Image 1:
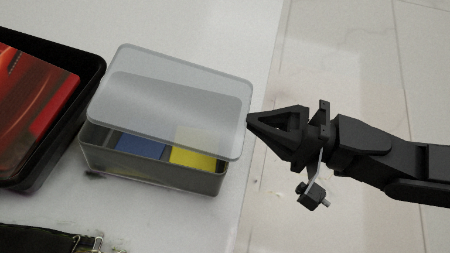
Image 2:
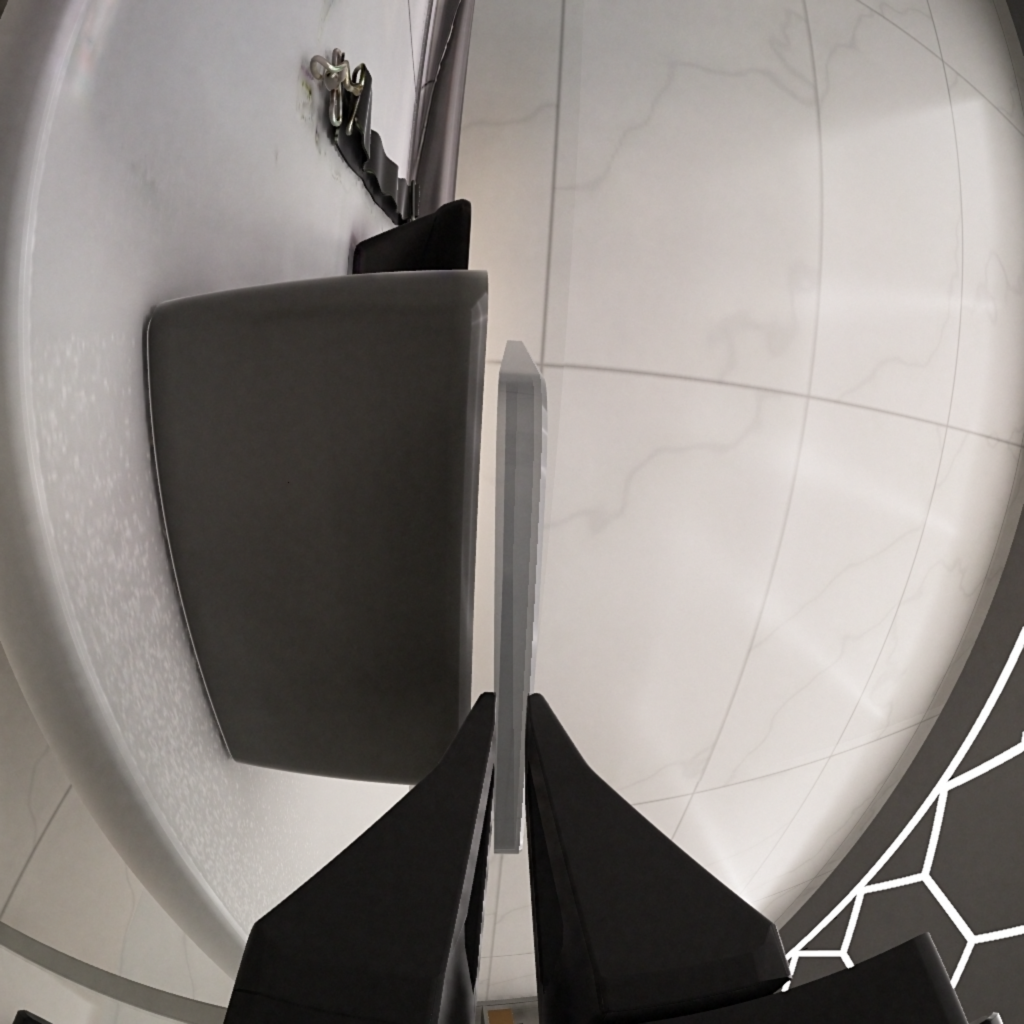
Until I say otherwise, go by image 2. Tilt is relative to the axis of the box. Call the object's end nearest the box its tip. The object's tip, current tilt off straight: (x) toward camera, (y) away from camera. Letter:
y

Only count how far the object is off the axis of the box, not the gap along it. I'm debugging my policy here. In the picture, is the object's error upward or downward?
Downward

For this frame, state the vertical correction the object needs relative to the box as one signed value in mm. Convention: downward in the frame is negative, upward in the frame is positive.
+22.4 mm

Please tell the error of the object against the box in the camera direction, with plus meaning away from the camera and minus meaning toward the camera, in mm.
-2.7 mm

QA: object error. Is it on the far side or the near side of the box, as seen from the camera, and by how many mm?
Near side, 2.7 mm

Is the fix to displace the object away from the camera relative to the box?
Yes
